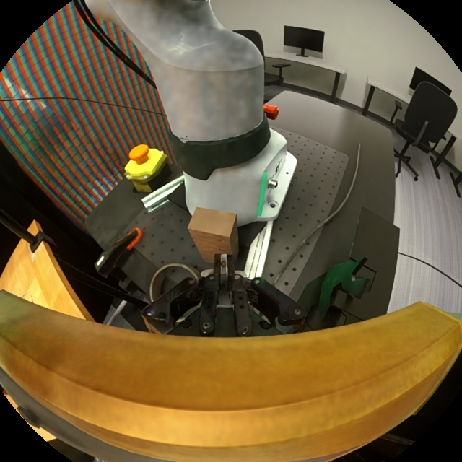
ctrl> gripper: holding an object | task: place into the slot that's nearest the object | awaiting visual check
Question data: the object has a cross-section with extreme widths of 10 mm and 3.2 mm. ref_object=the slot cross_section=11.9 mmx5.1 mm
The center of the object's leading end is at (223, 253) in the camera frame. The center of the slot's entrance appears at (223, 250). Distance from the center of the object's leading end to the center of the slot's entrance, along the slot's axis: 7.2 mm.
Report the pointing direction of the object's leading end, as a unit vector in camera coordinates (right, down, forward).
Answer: [0.03, -0.98, 0.22]

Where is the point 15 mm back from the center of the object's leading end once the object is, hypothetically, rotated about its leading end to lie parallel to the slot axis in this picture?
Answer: (220, 265)

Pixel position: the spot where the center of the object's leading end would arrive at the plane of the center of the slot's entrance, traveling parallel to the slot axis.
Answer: (225, 248)

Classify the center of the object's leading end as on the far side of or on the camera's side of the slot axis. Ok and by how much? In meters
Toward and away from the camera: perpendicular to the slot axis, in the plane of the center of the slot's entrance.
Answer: Can't tell exactly from this view: probably between 0.0130 m to the camera's side and 0.0010 m to the far side. A closer look or another angle would help.

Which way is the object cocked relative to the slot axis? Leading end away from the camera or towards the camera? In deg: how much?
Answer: Hard to tell from this view: probably between 37° towards and 6° towards. A closer look or another angle would help.

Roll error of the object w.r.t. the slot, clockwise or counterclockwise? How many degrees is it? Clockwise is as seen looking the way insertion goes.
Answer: Unclear from this view: somewhere between 10° clockwise and 43° counterclockwise. A closer look or another angle would help.

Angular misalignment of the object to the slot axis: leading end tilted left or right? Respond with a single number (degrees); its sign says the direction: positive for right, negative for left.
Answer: -14

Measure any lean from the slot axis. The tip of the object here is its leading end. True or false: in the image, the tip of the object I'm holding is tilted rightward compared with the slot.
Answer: False
